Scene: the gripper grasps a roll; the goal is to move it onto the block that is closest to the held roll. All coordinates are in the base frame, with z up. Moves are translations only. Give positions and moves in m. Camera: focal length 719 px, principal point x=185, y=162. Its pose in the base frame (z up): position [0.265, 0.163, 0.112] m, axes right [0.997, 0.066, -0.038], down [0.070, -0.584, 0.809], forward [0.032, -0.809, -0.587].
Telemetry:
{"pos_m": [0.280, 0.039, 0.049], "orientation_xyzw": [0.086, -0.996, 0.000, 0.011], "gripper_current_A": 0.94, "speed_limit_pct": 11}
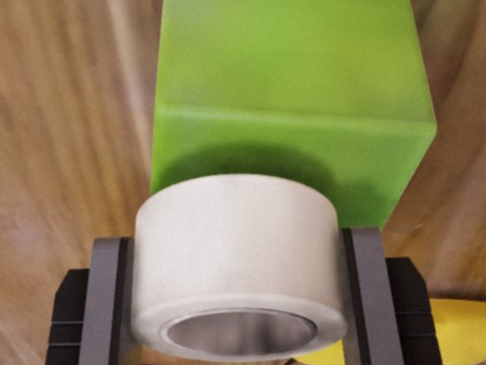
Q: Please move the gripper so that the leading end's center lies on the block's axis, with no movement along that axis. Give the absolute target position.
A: [0.290, 0.030, 0.049]

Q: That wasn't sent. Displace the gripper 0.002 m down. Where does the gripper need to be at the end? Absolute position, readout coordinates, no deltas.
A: [0.280, 0.039, 0.047]
